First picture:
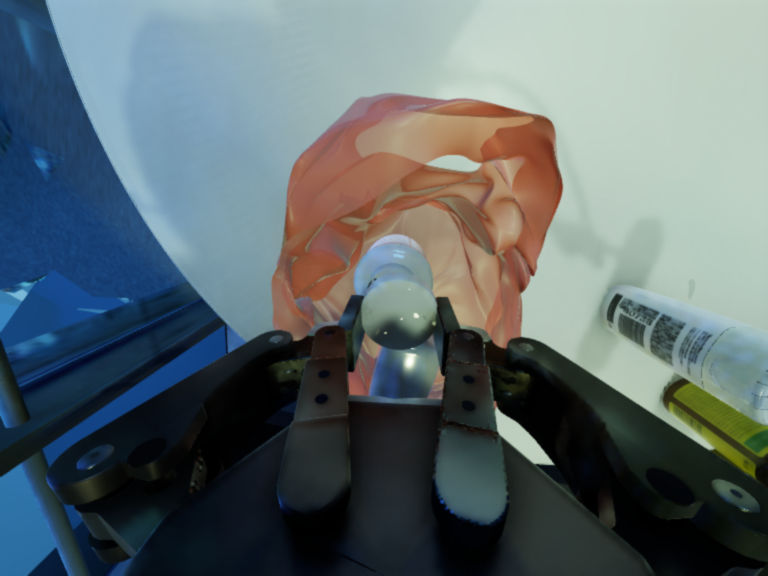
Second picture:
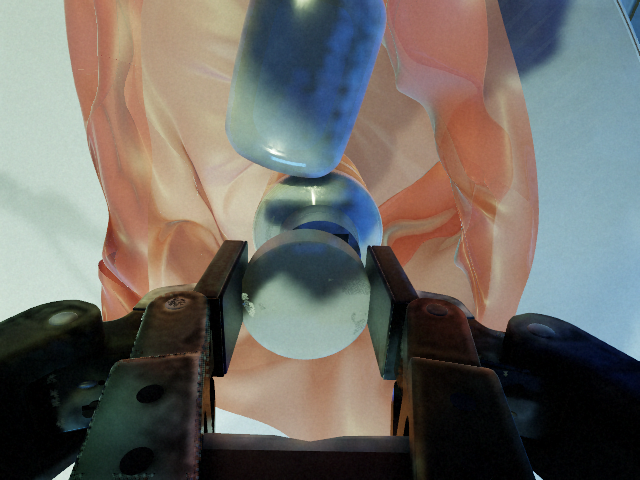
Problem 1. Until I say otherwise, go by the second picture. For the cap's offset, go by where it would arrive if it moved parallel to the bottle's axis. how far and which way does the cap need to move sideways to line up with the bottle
5 mm right

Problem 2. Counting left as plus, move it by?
-5 mm

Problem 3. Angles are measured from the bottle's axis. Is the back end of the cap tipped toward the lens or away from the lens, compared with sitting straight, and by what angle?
Toward the lens, 3°

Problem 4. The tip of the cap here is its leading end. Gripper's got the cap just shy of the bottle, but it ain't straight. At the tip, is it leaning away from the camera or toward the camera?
Away

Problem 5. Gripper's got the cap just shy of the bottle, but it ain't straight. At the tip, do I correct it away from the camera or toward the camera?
Toward
